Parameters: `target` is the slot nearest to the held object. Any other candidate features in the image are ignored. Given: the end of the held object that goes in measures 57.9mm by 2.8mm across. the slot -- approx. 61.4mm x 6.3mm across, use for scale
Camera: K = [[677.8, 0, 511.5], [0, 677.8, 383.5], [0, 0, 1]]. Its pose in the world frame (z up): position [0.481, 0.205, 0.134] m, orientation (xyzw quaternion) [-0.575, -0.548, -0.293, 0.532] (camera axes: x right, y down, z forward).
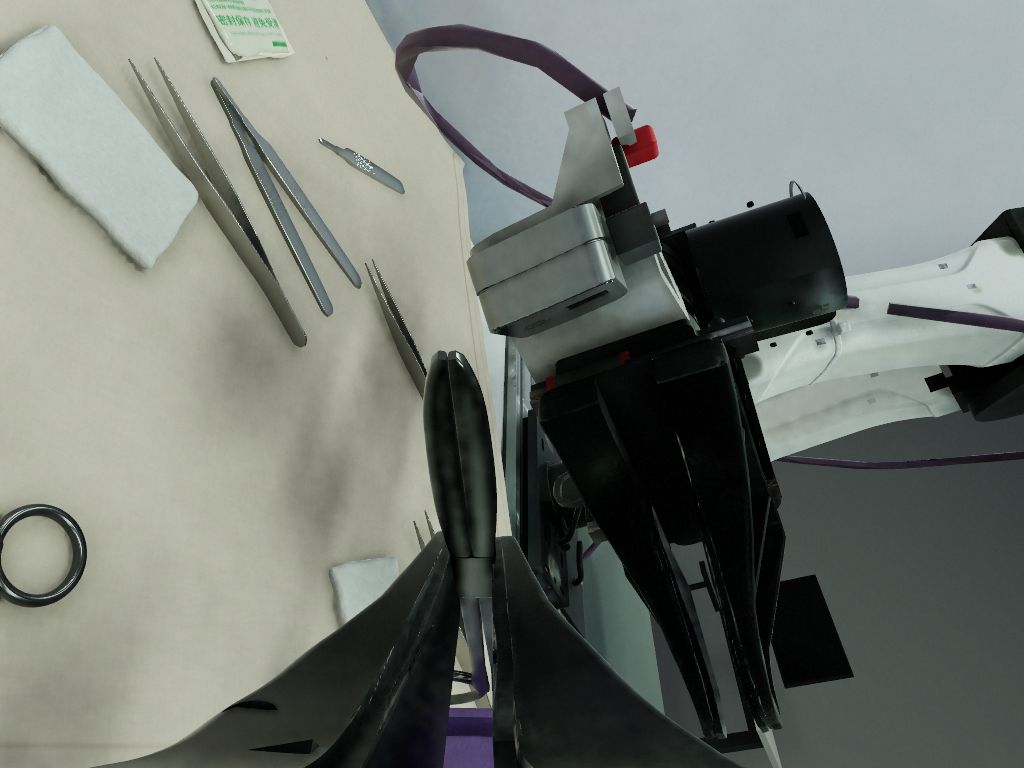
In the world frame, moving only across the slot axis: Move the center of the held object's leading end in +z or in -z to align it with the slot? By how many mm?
0 mm
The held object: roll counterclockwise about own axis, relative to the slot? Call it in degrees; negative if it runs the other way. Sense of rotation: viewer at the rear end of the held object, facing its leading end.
+1.1
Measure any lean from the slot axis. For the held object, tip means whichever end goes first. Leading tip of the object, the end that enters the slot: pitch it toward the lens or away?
Toward the lens
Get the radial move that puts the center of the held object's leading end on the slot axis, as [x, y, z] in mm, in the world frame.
[-3.8, 2.7, -0.5]
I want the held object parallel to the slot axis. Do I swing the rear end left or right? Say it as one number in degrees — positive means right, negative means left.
+1.1
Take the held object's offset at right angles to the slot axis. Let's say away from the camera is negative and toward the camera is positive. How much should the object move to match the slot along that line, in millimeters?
-5 mm
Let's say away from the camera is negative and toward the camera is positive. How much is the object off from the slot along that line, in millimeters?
+5 mm
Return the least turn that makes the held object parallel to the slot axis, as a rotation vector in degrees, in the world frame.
[-3, -4, -11]
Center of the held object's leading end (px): [492, 701]
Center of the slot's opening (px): [493, 727]
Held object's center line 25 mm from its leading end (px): [489, 678]
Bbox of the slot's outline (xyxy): [401, 715, 584, 738]
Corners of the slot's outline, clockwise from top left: [403, 715], [583, 719], [584, 738], [401, 735]
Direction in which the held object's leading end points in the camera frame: [0.01, 0.62, 0.78]
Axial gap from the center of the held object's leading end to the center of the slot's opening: 29 mm
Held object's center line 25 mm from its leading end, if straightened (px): [490, 659]
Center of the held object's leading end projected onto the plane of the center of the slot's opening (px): [494, 741]
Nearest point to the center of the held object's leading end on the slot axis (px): [491, 686]
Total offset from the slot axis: 5 mm
